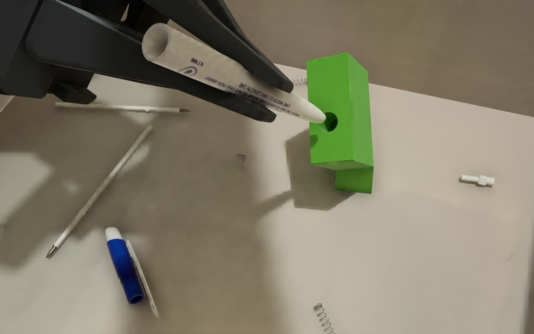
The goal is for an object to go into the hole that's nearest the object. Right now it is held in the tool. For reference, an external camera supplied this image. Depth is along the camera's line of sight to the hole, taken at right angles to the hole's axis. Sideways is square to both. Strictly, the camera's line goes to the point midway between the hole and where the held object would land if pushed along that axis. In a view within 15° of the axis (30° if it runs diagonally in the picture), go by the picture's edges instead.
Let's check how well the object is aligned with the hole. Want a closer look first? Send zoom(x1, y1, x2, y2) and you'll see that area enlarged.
zoom(280, 60, 380, 160)
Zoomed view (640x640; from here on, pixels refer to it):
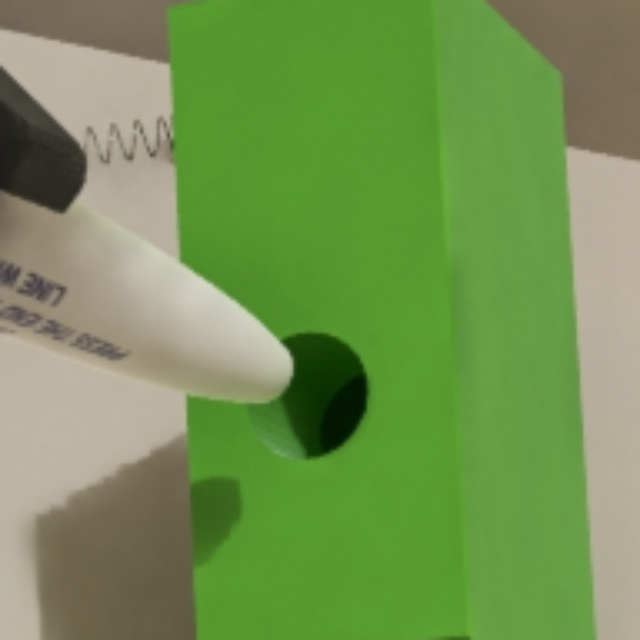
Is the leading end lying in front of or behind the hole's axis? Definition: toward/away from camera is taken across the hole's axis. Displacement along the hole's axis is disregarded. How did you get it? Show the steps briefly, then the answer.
Leading end at (265,372), hole at (306,395)
Gap along the axis ≈ 13.0 mm
Pushed straight in, it lands at (328,403)
Its miss has a component of 22.8 px toward the viewer
Scale that way ≈ 12.37 px/mm
Offset = 22.8 / 12.37 = 1.8 mm
Answer: in front
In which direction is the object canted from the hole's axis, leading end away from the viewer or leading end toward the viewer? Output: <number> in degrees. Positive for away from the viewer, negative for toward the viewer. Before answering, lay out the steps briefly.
Leading end at (265,372)
30 mm back along its center line: (68,281)
If it were straight, that would be at (89,286)
The difference has a component of 20.8 px away from the viewer
At about 14.26 px/mm, that's 20.8 / 14.26 = 1.5 mm
Its back end leans asin(1.5 / 30) = 3° that way, so its leading end points toward the viewer
Answer: -3
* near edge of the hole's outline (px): (361,422)
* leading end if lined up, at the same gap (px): (242,364)
